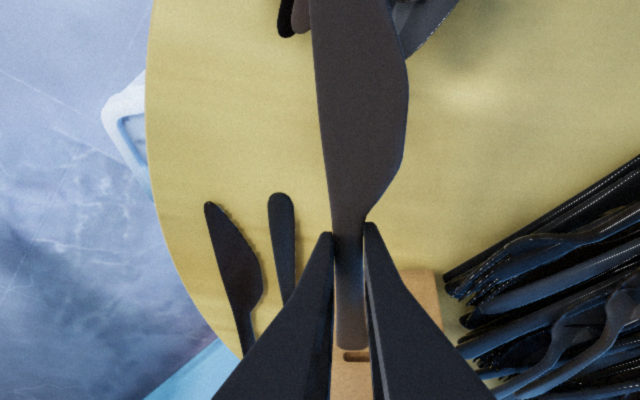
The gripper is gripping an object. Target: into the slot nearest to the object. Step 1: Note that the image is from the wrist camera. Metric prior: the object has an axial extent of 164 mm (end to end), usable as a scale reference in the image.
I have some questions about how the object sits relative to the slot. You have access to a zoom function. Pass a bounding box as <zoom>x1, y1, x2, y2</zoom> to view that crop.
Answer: <zoom>290, 250, 410, 370</zoom>
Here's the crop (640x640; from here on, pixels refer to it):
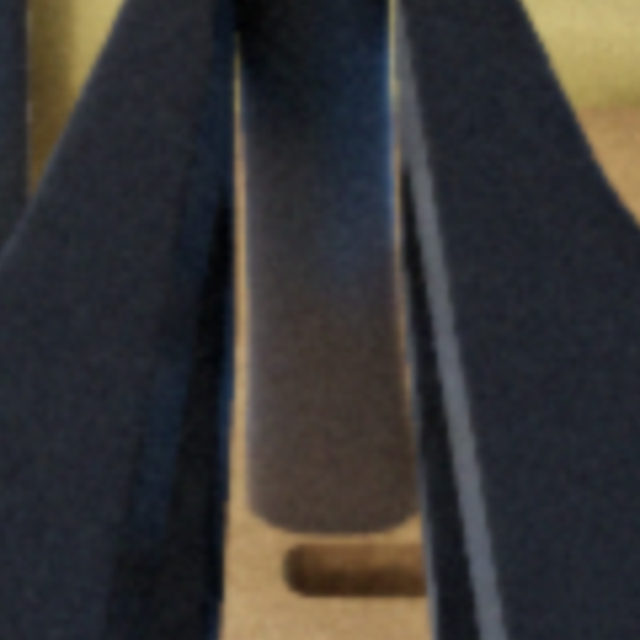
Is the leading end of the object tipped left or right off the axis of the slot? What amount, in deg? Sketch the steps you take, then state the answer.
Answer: Leading end at (335, 512)
50 mm back along its center line: (322, 137)
If it were straight, that would be at (321, 108)
The difference has a component of 0.5 px right
At about 15.86 px/mm, that's 0.5 / 15.86 = 0.0 mm
Its rear end leans asin(0.0 / 50) = 0° that way
Answer: 0°
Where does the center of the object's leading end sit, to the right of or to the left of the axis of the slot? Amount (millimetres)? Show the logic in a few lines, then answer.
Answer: Leading end at (335, 512), slot at (374, 570)
Gap along the axis ≈ 8.6 mm
Pushed straight in, it lands at (337, 568)
Its miss has a component of 36.5 px left
Scale that way ≈ 12.65 px/mm
Offset = 36.5 / 12.65 = 2.9 mm
Answer: Left, 2.9 mm
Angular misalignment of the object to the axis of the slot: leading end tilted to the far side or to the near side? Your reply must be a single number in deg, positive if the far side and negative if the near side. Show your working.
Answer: If it were straight, the object would be seen about 29° from end-on
It's seen about 27° from end-on
Its rear end leans 29 - 27 = 2° to the near side, so its leading end points to the far side
Answer: 2
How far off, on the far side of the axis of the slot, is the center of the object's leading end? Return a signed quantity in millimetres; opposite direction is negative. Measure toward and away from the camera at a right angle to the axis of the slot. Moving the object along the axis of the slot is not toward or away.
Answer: 0.2
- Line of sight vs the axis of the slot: 28°
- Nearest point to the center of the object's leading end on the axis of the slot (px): (373, 514)
